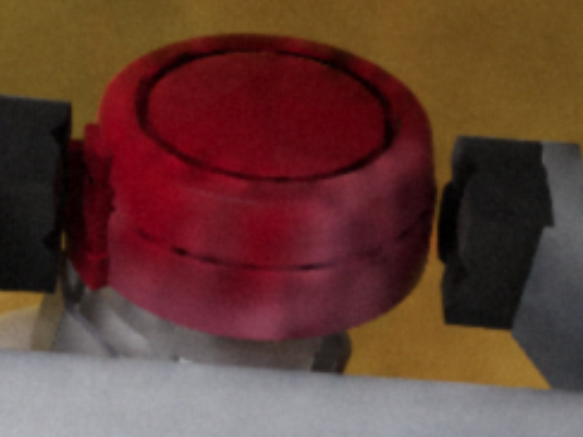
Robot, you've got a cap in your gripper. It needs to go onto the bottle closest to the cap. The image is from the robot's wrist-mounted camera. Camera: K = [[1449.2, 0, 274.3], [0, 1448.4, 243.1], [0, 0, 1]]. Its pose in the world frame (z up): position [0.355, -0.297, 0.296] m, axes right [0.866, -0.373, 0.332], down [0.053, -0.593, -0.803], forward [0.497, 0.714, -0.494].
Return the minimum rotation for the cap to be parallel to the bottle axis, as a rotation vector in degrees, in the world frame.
[2, 15, 0]

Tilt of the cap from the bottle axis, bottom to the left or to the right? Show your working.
Bottom at (247, 233)
10 mm back along its center line: (253, 167)
If it were straight, that would be at (273, 168)
The difference has a component of 19.2 px to the left
At about 8.16 px/mm, that's 19.2 / 8.16 = 2.4 mm
Its top leans asin(2.4 / 10) = 14° that way, so its bottom points to the right
=> Right

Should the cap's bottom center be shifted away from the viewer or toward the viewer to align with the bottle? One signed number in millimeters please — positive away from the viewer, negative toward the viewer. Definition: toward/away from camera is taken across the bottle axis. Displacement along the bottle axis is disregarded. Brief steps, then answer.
Bottom at (247, 233), bottle at (211, 294)
Gap along the axis ≈ 9.2 mm
Pushed straight on, it lands at (224, 290)
Its miss has a component of 8.3 px away from the viewer
Scale that way ≈ 4.14 px/mm
Offset = 8.3 / 4.14 = 2.0 mm
=> -2.0

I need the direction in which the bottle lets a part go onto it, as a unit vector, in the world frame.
[0.00, 0.00, -1.00]

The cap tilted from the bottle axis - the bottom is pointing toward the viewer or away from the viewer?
Away

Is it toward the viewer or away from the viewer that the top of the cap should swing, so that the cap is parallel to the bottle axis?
Away
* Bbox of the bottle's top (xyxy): [94, 223, 324, 372]
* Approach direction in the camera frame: [-0.33, 0.80, 0.49]
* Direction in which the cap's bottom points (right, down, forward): [-0.08, 0.81, 0.58]
